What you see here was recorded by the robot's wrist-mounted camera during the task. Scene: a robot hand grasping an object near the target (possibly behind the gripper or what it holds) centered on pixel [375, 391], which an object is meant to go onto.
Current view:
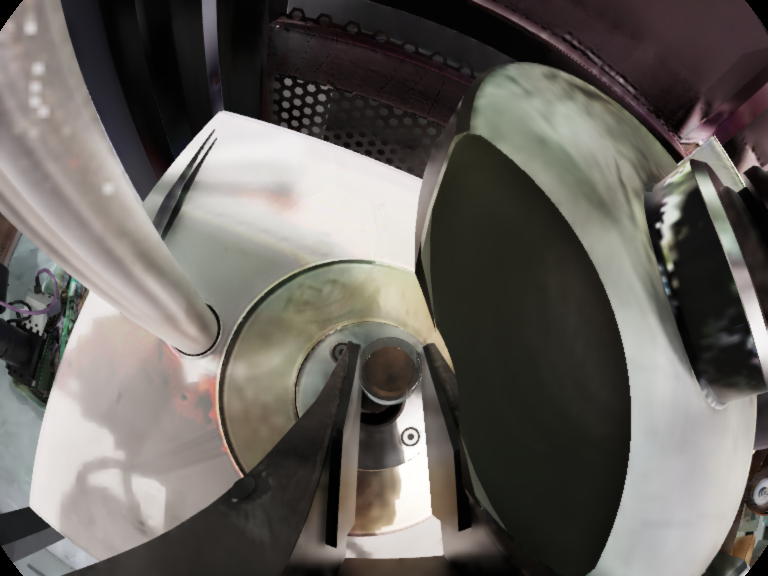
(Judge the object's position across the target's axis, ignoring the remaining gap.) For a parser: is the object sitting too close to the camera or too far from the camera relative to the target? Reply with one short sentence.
It is too far from the camera.
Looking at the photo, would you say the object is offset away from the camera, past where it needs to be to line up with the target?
Yes
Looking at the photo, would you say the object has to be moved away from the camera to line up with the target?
No
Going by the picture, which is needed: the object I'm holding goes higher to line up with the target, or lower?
lower
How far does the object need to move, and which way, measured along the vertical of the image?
4.7 mm toward the bottom
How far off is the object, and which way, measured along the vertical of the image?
4.7 mm toward the top
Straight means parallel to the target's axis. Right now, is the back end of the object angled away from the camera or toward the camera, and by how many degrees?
Toward the camera, 13 degrees
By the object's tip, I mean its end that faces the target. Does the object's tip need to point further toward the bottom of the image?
No
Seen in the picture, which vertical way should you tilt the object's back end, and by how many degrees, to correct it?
Down, 9°
